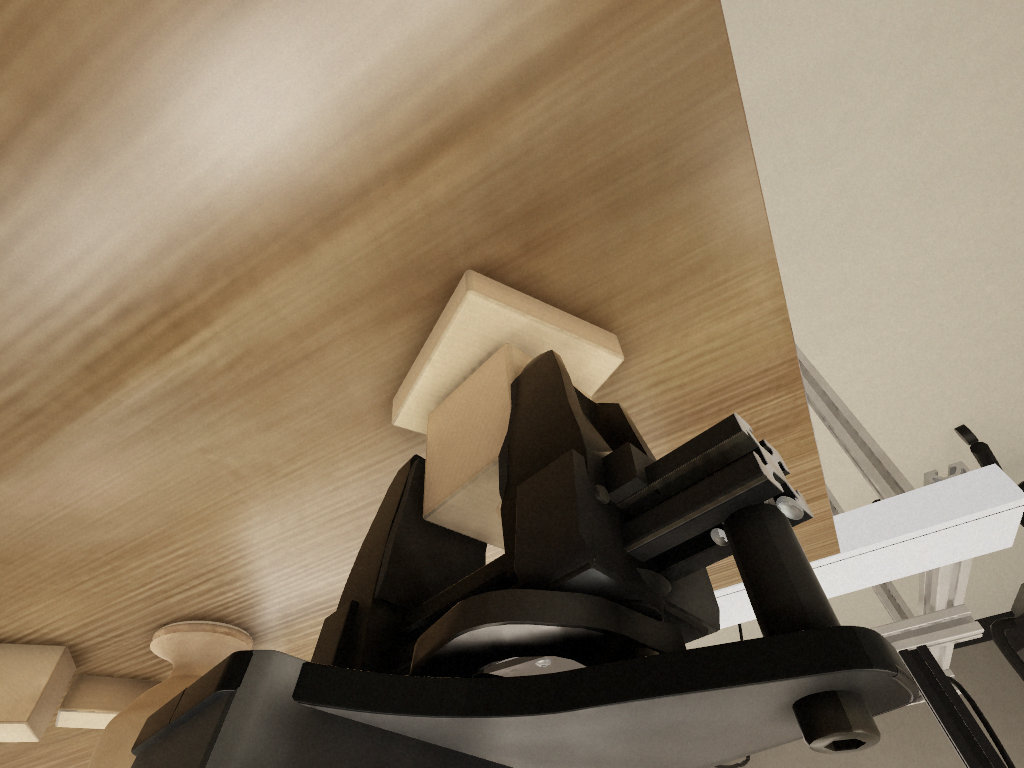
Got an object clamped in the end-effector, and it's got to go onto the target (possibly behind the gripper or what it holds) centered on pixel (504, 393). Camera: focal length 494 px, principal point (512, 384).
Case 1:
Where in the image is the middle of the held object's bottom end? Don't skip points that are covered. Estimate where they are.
(509, 406)
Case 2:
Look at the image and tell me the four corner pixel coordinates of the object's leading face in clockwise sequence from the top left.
(425, 416), (506, 340), (593, 397), (512, 459)
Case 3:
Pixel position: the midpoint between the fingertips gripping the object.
(499, 434)
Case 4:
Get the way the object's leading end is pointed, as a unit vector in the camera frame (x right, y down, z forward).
[-0.09, -0.68, 0.73]
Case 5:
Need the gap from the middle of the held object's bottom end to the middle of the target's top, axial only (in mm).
3
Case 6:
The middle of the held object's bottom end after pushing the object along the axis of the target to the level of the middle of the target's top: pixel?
(508, 398)
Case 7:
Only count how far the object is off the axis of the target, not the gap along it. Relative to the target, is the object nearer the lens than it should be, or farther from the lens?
Farther
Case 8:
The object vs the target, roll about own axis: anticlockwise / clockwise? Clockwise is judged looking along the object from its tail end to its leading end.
Clockwise
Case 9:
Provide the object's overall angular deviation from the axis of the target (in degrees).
0
